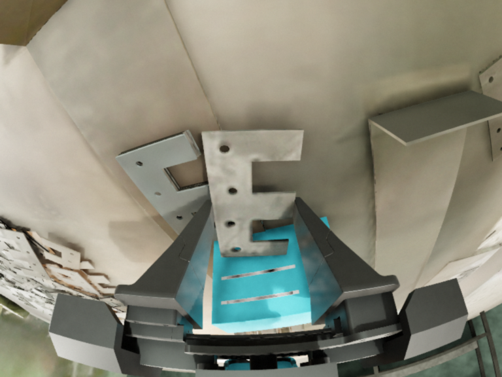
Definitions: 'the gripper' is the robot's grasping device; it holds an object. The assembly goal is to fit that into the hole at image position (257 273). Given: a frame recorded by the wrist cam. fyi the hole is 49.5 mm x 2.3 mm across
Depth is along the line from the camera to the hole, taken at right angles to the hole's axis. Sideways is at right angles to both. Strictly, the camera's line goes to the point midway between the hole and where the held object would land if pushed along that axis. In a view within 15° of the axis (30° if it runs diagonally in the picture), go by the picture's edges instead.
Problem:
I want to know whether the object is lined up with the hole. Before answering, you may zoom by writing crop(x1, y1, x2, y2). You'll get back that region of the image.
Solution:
crop(110, 80, 370, 340)
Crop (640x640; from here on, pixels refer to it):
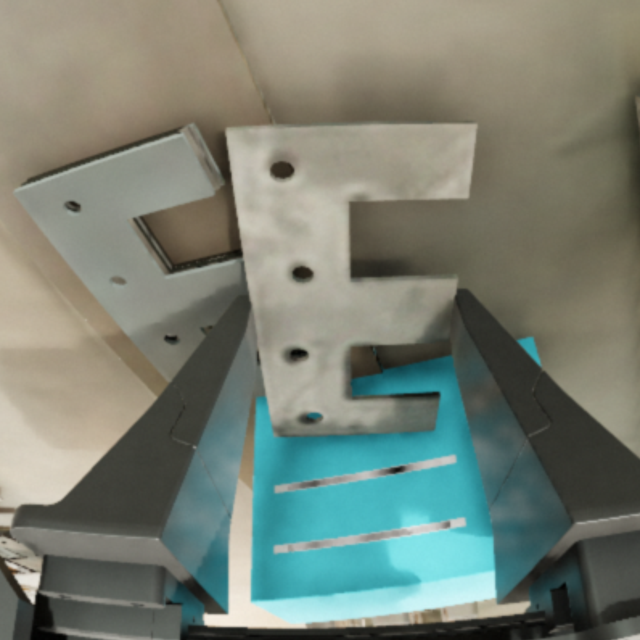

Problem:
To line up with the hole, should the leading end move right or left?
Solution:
left

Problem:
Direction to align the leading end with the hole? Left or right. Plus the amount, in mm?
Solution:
5.0 mm left

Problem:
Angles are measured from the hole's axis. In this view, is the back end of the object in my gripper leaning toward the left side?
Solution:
No

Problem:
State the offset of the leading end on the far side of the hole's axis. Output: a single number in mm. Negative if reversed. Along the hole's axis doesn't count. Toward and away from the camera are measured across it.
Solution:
+8.0

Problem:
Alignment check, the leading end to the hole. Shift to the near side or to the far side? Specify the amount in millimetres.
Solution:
8.0 mm to the near side
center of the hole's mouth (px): (362, 475)
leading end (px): (354, 433)
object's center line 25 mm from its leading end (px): (354, 381)
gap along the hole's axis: 11.2 mm
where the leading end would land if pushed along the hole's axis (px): (364, 448)
